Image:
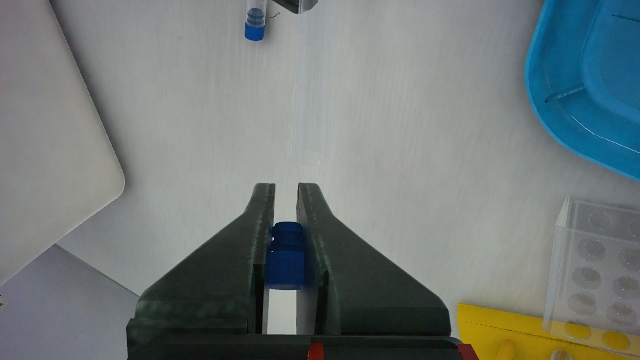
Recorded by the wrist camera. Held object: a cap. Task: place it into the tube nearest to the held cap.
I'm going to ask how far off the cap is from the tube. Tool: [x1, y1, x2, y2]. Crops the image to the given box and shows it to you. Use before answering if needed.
[180, 140, 390, 350]
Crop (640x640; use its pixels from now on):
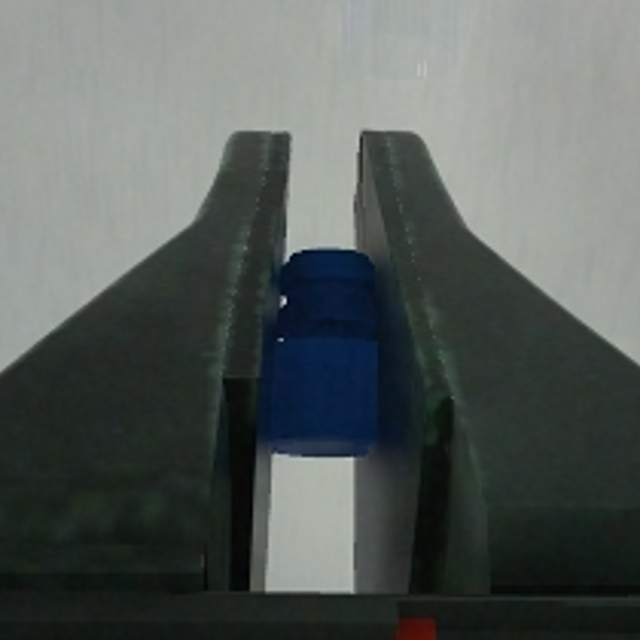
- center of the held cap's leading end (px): [329, 258]
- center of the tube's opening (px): [398, 55]
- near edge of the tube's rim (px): [400, 33]
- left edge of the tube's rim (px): [345, 53]
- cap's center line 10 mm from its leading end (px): [327, 363]
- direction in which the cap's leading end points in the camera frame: [0.00, -0.94, 0.34]
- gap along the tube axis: 20 mm
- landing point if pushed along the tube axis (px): [339, 65]
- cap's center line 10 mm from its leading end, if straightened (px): [324, 362]

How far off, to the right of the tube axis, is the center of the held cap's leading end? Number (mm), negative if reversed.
-6

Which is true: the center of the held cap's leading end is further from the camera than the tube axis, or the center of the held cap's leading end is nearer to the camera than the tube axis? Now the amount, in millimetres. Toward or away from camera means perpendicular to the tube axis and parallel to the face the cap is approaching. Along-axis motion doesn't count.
3 mm further

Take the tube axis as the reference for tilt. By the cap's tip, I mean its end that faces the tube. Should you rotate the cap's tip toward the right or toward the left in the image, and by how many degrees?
Toward the right, 2°

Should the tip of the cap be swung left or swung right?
It should be swung right.
